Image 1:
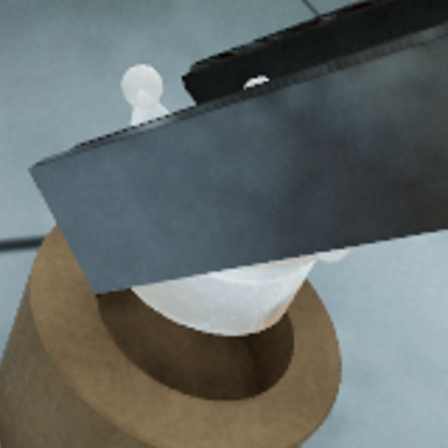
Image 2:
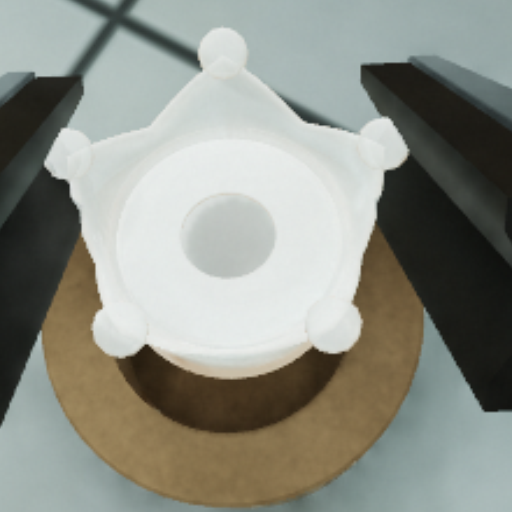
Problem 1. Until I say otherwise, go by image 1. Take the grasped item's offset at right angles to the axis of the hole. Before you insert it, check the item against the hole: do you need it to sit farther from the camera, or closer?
Closer
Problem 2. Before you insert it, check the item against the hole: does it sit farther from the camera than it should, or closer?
Farther
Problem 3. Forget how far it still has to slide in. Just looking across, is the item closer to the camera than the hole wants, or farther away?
farther away
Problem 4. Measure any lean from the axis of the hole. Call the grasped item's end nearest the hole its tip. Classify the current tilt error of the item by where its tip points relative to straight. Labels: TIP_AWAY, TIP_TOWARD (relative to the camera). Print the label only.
TIP_TOWARD
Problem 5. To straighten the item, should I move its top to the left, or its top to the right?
Top to the right
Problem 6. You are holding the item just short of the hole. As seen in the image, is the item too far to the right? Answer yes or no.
No
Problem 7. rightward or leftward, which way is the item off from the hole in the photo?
leftward
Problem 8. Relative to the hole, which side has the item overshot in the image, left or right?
Left
